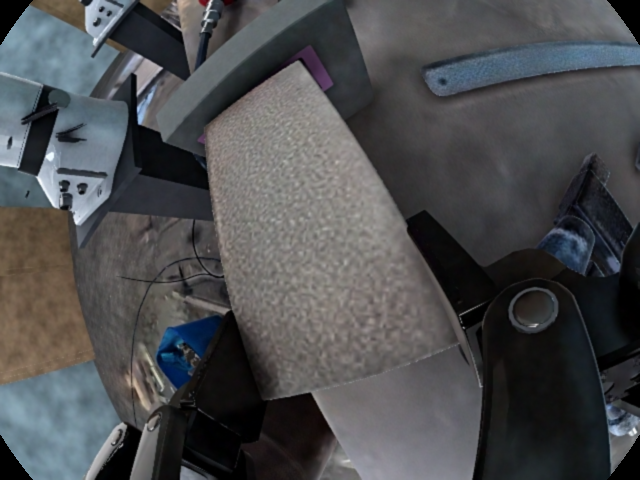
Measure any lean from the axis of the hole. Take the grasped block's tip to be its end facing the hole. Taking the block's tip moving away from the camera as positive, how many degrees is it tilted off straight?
14.4°
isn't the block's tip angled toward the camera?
no
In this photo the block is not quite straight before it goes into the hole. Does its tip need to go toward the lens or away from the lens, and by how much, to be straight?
Toward the lens, 14.4°
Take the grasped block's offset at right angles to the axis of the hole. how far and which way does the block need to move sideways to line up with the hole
2 mm right
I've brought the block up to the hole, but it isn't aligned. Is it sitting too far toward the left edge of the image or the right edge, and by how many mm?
The left edge, 2 mm
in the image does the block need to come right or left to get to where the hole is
right
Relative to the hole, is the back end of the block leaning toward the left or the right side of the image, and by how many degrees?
Toward the left side, 9.1 degrees
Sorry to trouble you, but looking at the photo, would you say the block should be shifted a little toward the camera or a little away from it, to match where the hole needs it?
away
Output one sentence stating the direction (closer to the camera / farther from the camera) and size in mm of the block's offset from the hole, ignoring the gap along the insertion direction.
The block is 11 mm closer to the camera.
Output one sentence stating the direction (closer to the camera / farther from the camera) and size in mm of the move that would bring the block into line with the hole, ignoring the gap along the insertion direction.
Move it 11 mm farther from the camera.
